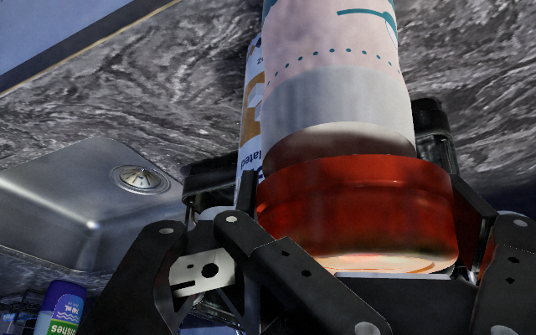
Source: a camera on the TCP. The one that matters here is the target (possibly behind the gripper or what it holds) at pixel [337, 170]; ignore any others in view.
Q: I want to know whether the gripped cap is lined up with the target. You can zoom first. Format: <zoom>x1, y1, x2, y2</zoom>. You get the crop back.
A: <zoom>216, 15, 536, 335</zoom>
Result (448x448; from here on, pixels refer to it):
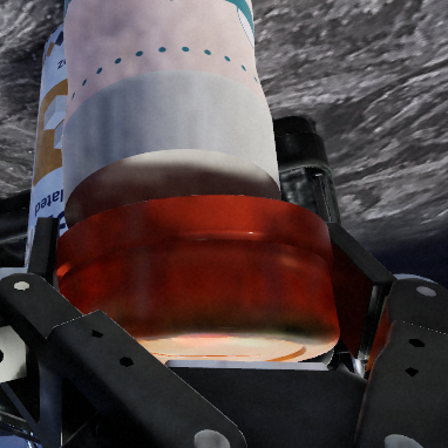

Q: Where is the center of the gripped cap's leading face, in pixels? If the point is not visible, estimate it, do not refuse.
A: [185, 248]

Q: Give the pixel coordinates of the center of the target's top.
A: [169, 217]

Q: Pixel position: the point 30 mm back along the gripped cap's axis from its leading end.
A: [195, 353]

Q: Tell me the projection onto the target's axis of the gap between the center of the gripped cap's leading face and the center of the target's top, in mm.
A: 8.4 mm

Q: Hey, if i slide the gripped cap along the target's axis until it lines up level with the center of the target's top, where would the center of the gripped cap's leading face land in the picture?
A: [183, 224]

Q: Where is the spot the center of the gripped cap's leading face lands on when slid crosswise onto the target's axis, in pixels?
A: [171, 242]

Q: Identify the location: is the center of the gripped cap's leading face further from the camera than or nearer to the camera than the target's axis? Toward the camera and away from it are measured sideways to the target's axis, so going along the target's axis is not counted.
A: further

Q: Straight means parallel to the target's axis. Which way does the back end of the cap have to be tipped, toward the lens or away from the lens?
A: Toward the lens

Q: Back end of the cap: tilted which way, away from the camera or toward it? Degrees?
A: Away from the camera, 9°
